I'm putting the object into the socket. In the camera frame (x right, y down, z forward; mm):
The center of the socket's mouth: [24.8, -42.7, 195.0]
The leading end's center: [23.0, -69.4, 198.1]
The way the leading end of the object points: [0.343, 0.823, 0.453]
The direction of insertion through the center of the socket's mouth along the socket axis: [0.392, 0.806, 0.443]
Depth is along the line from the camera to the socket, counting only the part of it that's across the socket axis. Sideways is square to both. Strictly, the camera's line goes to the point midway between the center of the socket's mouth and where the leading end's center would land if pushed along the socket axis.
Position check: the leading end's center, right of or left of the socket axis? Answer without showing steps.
right

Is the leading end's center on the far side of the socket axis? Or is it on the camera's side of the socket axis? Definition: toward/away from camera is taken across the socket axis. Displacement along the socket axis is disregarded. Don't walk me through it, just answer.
far side

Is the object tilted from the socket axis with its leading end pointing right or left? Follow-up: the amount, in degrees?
left, 3°

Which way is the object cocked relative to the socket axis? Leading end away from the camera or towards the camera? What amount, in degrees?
0°
